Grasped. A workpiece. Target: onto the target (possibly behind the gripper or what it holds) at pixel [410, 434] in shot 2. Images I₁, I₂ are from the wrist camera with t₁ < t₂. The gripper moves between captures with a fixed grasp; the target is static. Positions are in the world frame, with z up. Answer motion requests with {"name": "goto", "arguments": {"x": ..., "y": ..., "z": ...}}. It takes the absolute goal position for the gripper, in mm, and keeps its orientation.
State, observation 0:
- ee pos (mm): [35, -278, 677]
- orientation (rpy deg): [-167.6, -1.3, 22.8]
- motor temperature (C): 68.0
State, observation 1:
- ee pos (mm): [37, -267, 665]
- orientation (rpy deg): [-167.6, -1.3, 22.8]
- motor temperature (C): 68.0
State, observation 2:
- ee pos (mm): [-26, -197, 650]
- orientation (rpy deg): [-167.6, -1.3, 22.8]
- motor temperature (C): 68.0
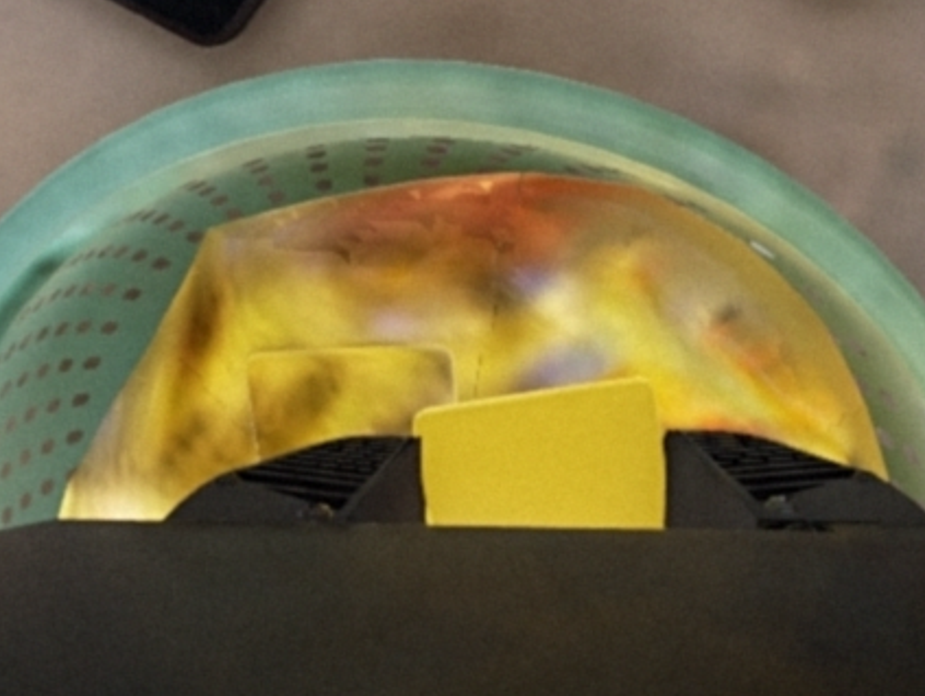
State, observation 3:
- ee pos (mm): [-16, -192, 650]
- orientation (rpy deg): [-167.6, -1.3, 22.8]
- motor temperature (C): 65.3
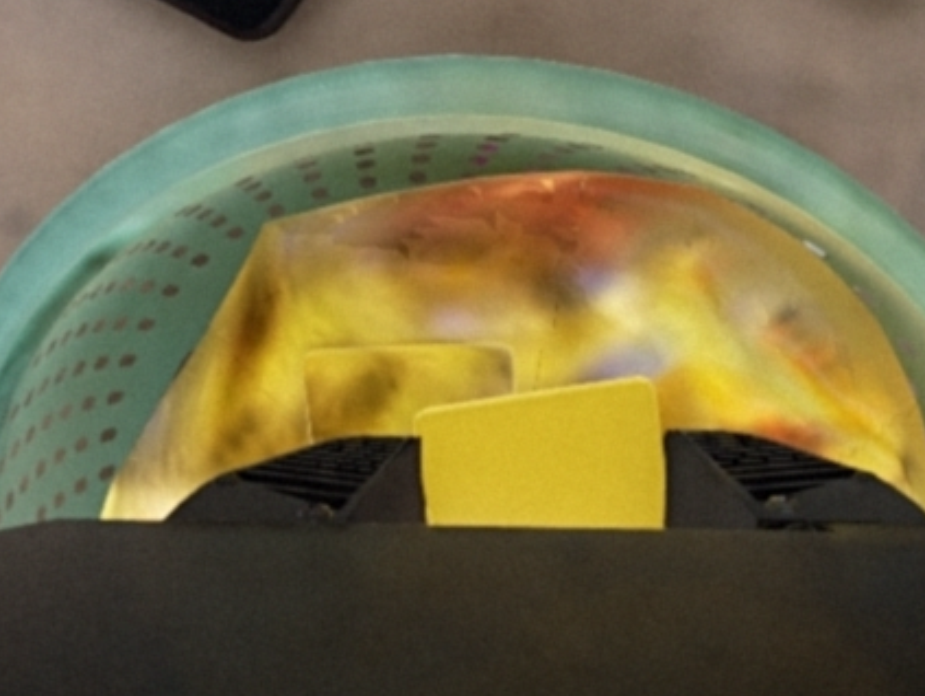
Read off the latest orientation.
[-167.6, -1.3, 22.8]
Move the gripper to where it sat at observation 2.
{"name": "goto", "arguments": {"x": -26, "y": -197, "z": 650}}
